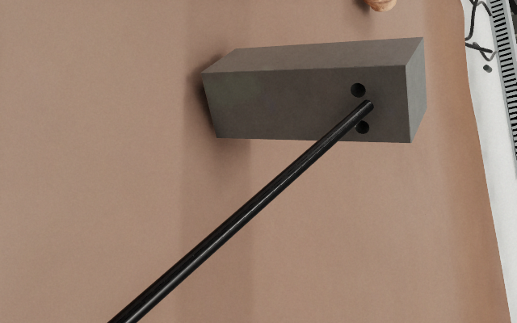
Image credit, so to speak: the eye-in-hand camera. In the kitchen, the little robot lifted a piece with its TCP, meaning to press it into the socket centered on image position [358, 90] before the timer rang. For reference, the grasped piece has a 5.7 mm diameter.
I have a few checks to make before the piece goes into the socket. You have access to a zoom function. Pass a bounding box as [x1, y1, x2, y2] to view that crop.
[330, 30, 430, 130]
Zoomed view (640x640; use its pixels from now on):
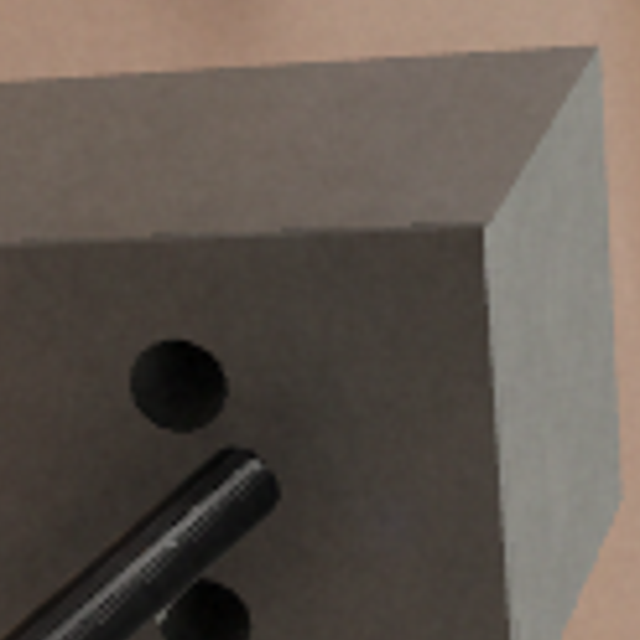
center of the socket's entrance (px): (178, 386)
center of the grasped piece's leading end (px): (242, 483)
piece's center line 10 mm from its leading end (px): (166, 549)
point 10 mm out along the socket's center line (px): (137, 440)
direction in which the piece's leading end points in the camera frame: [0.63, -0.51, 0.58]
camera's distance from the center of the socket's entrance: 24.7 cm
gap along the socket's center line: 4.9 mm
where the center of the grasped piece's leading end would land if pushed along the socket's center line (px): (260, 456)
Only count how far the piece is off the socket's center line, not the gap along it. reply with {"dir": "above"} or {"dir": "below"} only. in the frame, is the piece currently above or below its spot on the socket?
{"dir": "below"}
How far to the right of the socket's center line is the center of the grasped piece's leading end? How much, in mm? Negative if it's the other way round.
6.4
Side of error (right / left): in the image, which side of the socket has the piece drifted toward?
Right
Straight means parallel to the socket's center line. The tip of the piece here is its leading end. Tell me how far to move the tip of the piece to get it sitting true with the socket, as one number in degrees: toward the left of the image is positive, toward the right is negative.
14.5°
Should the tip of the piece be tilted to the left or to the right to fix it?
The tip should be tilted to the left.
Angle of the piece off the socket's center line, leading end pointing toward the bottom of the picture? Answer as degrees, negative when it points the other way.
-7.3
